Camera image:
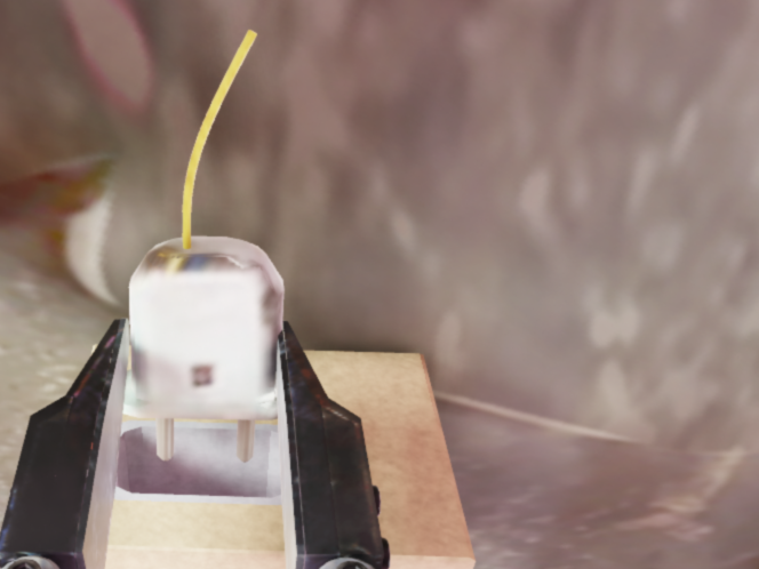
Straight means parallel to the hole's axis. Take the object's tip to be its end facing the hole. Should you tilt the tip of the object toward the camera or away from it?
away
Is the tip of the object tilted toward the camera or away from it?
toward
